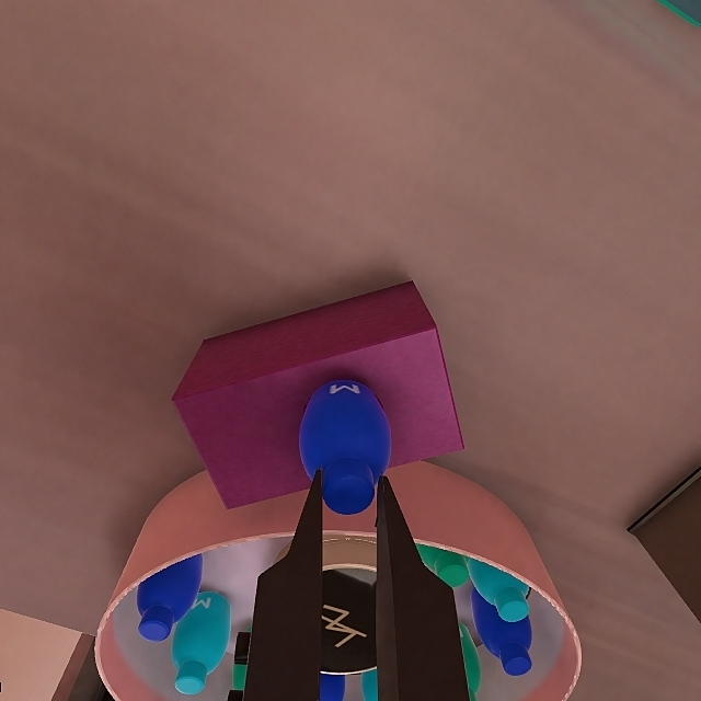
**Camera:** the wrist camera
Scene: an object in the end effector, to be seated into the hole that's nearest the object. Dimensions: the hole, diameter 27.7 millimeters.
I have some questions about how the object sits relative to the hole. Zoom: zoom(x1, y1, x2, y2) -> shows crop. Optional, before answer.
zoom(210, 330, 420, 540)
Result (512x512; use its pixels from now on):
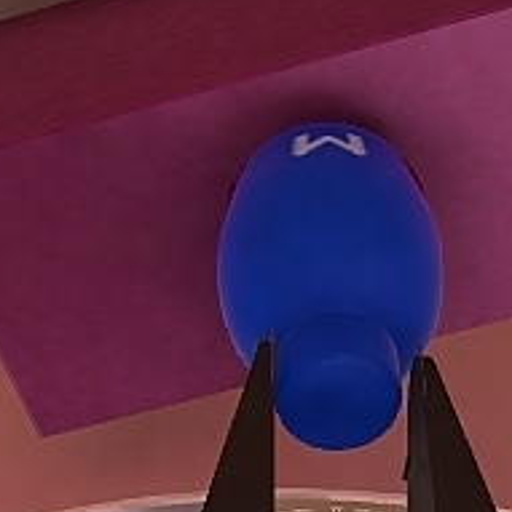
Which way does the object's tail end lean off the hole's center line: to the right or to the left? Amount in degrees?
0 degrees
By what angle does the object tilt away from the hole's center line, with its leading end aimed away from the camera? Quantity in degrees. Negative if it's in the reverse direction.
-1
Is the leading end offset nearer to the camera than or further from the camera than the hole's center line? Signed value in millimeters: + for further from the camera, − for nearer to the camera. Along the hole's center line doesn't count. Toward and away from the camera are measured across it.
-5
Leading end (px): [325, 195]
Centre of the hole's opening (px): [326, 221]
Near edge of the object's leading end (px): [320, 117]
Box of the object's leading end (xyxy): [236, 117, 413, 268]
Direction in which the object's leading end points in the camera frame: [-0.05, -0.42, 0.90]
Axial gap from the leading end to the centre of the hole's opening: 1 mm
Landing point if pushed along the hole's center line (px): [324, 190]
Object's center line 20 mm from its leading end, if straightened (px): [330, 283]
